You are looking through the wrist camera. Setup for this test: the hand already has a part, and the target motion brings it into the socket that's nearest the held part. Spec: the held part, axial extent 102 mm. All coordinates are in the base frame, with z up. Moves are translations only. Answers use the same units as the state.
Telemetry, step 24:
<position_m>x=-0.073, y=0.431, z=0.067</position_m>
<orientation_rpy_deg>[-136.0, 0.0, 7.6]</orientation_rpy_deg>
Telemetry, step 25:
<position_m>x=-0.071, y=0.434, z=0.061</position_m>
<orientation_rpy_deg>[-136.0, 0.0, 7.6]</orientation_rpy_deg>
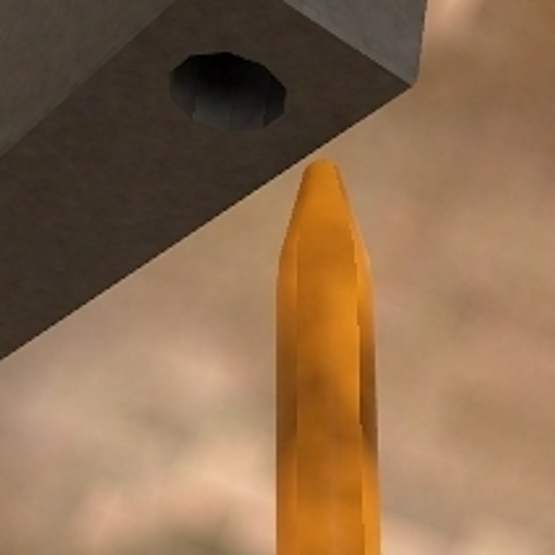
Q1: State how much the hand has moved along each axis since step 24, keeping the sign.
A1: x=0.002, y=0.003, z=-0.006
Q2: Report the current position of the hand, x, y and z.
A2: x=-0.071, y=0.434, z=0.061
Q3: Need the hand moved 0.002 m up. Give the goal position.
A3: x=-0.071, y=0.434, z=0.063
